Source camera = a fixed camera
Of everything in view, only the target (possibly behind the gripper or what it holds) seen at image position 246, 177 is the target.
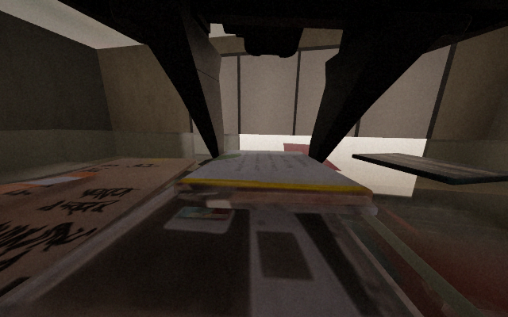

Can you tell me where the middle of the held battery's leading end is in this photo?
(265,168)
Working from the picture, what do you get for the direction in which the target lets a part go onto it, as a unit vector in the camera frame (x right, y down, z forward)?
[-0.01, 0.97, 0.23]
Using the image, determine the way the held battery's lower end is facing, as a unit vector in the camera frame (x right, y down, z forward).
[-0.02, 0.98, 0.19]
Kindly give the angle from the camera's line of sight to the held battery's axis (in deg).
75 deg
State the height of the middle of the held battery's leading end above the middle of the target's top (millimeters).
3.2 mm
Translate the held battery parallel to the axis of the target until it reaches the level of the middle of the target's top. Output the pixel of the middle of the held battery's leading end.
(265,174)
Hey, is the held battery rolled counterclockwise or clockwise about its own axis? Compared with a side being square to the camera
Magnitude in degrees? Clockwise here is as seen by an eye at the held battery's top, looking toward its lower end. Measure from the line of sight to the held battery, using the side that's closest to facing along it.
counterclockwise, 2 deg
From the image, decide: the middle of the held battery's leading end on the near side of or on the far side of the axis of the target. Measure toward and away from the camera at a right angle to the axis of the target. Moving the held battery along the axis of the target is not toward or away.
far side
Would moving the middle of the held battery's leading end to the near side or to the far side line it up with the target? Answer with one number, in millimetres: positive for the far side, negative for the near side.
-5.5
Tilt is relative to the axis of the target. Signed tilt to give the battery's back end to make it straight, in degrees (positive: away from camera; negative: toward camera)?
-2°
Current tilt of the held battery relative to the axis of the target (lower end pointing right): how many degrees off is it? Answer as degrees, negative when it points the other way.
0
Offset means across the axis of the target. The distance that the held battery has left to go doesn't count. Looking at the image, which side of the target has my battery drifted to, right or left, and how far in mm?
Right, 10.6 mm
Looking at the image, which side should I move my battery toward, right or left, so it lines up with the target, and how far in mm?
Left, 10.6 mm
